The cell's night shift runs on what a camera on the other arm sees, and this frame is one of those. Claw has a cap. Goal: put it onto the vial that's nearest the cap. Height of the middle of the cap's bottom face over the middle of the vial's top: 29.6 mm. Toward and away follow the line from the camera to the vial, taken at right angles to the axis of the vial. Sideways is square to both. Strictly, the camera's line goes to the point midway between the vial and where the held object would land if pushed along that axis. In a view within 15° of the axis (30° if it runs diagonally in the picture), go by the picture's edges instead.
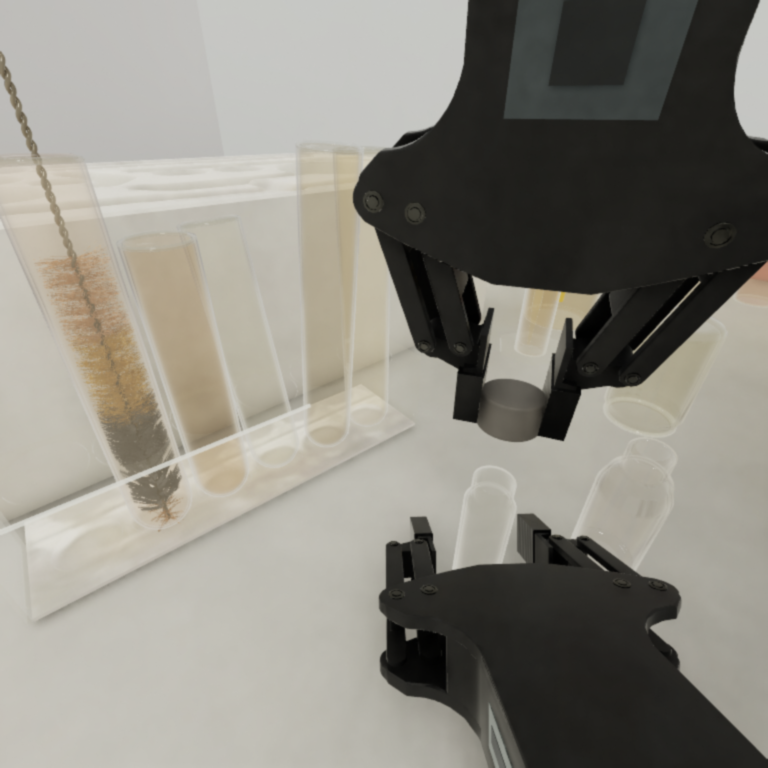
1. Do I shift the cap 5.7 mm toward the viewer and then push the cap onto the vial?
Not yet. That move goes the wrong way. Tilt the cap's back end 5° toward the viewer, pivoting on its lower end. Shift the cap 5.7 mm away from the viewer. Then slide it straight on.
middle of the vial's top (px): (494, 477)
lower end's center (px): (507, 424)
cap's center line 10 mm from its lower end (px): (513, 398)
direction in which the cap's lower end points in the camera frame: [-0.04, 0.88, 0.47]
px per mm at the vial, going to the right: 2.8
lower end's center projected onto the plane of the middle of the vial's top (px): (494, 488)
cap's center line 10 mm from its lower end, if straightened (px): (512, 399)
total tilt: 5°
